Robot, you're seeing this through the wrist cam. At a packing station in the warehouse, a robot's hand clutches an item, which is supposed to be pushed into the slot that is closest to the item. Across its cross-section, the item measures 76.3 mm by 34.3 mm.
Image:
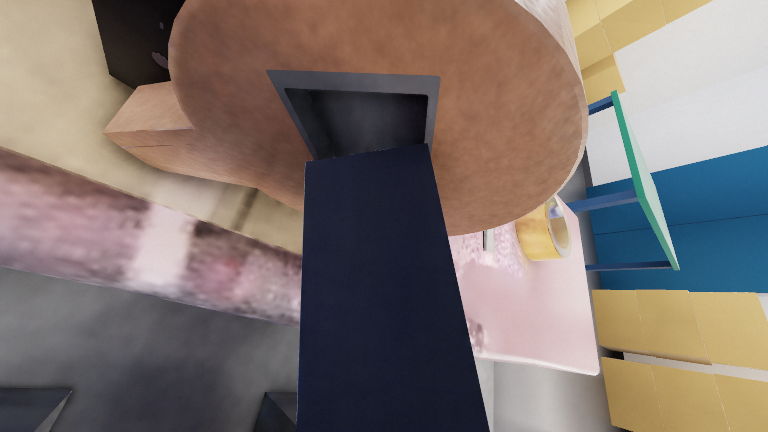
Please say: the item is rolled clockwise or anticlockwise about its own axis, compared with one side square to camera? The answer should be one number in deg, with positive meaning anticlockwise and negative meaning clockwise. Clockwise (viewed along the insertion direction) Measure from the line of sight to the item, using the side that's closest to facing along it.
4
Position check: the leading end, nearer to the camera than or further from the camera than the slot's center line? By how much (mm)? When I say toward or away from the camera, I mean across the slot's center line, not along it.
7.7 mm further
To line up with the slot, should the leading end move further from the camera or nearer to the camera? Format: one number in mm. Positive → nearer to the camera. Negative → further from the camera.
7.7
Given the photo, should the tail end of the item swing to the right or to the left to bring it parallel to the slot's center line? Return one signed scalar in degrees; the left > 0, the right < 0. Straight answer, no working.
15
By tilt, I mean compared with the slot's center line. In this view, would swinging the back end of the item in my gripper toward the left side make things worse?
No
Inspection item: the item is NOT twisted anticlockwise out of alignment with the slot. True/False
False
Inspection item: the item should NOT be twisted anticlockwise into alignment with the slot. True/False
True
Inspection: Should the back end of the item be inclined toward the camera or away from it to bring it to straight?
The back end should be inclined 3° away from the camera.
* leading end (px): (382, 209)
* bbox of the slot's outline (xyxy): [282, 87, 428, 223]
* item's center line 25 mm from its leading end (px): (388, 270)
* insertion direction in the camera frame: [0.17, -0.90, 0.39]
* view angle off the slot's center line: 59 degrees
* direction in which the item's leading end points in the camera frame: [-0.10, -0.91, 0.41]
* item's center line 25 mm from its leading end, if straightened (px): (370, 270)
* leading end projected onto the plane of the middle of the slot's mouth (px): (385, 190)
